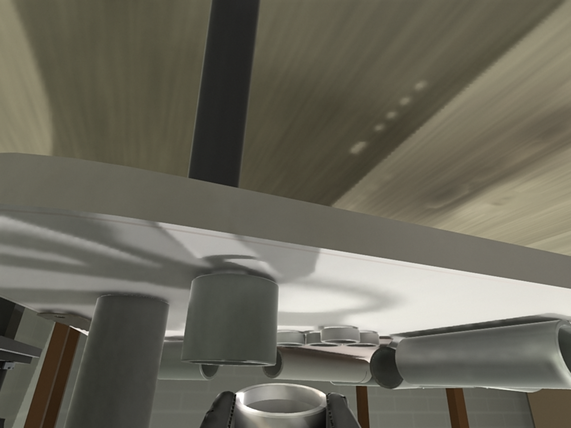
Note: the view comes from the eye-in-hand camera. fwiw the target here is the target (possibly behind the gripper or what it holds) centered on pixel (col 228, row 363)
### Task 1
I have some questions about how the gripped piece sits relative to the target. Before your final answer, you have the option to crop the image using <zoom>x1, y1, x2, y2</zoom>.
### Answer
<zoom>70, 88, 410, 428</zoom>
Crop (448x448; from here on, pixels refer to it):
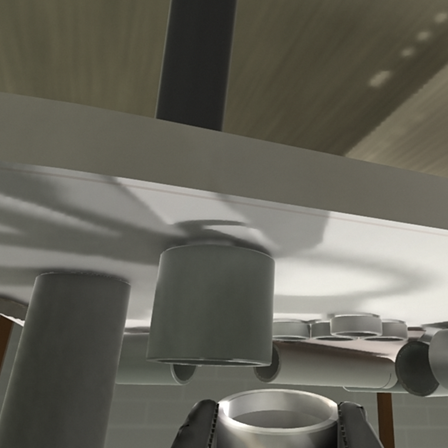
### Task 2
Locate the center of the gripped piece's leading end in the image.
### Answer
[278, 407]
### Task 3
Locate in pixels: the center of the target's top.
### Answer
[209, 363]
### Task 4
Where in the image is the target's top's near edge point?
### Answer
[204, 359]
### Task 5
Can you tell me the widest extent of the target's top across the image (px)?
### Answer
127 px
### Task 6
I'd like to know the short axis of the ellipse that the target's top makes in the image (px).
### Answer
6 px
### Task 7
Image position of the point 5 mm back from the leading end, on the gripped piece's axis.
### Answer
[277, 434]
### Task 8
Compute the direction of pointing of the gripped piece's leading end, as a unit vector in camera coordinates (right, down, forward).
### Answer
[0.03, -0.98, 0.18]
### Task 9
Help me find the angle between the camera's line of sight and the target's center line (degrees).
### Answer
87.6 deg
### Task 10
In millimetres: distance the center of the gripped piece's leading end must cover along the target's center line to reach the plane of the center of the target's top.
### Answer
7.9 mm
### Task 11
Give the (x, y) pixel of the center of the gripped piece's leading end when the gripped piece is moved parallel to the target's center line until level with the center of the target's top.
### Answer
[279, 365]
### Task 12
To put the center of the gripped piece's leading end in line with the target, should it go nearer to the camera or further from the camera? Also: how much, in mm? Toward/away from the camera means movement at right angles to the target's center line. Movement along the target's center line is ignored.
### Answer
Unclear from this view: probably between 5.0 mm nearer and 7.0 mm further. I'd look again from closer, or from another side.
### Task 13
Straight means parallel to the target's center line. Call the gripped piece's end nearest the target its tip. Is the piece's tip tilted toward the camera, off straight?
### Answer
Yes.
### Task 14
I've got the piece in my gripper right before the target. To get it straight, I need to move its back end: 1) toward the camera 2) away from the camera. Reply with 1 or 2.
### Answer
1
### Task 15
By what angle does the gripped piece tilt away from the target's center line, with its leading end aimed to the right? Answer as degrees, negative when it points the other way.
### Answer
-1.3
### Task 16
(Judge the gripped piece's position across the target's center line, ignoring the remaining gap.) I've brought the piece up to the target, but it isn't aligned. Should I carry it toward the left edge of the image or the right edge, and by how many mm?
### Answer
The left edge, 14.7 mm
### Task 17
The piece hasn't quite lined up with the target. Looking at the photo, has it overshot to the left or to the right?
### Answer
It has overshot to the right.
